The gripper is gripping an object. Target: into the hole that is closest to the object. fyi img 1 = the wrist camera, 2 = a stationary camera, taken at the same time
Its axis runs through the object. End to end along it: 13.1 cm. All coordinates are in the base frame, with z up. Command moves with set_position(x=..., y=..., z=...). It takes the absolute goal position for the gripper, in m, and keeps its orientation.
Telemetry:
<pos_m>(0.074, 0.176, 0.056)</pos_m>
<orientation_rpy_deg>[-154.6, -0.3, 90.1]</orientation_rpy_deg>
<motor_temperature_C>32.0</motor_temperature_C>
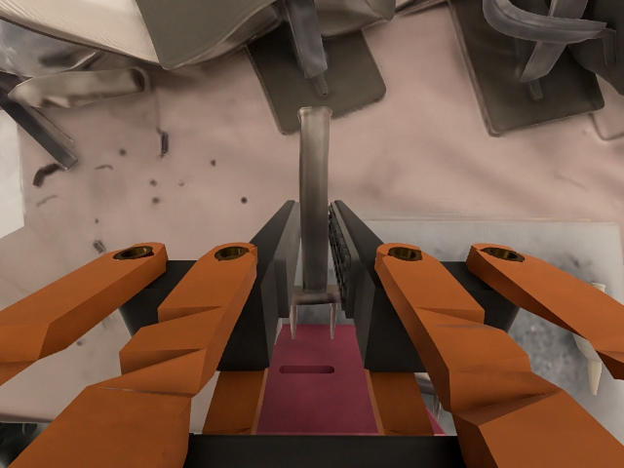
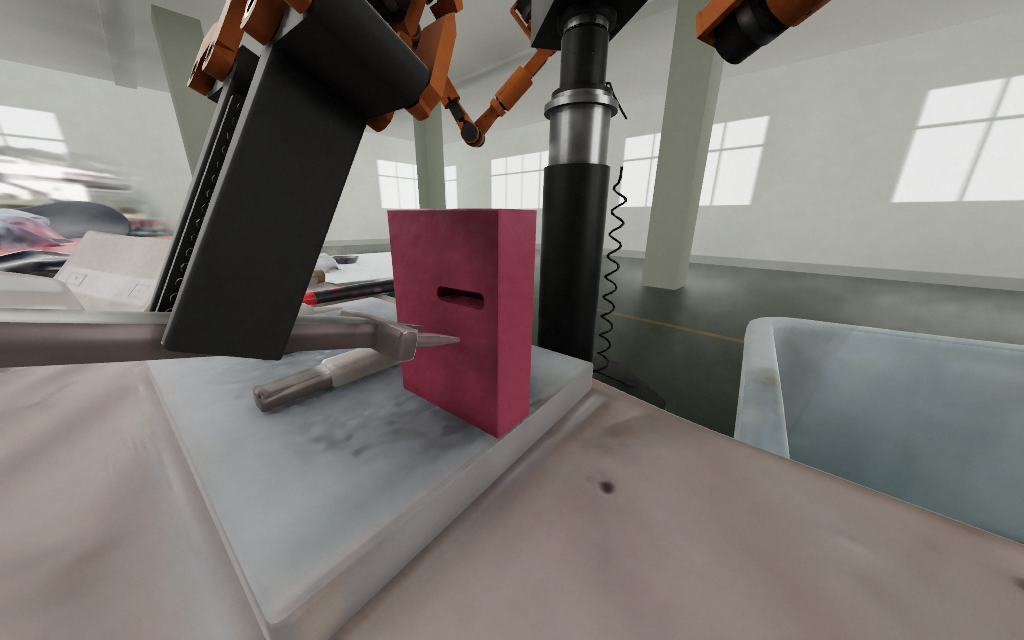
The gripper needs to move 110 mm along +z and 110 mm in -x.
set_position(x=-0.036, y=0.176, z=0.166)
